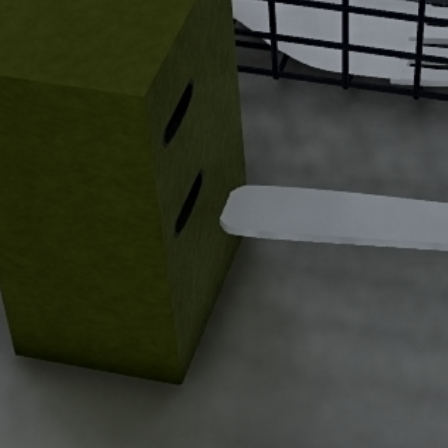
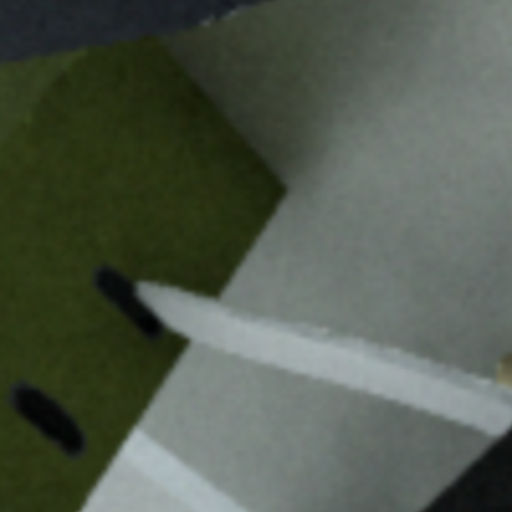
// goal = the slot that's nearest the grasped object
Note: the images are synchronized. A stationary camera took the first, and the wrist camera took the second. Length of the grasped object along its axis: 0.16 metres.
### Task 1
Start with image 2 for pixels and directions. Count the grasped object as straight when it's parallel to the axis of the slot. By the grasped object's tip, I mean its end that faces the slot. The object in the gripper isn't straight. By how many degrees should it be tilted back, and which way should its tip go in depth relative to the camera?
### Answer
3°, tip toward the camera
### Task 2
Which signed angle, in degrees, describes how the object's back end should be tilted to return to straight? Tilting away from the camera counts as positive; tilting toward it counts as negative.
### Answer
+3°
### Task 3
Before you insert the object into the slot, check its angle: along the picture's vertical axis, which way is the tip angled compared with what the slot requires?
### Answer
Up
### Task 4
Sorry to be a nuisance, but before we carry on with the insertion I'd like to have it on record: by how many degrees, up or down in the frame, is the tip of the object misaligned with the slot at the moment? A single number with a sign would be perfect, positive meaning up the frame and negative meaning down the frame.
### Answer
+6°
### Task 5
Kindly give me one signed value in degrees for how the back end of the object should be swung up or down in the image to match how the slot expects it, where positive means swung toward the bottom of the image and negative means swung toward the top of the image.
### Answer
-6°
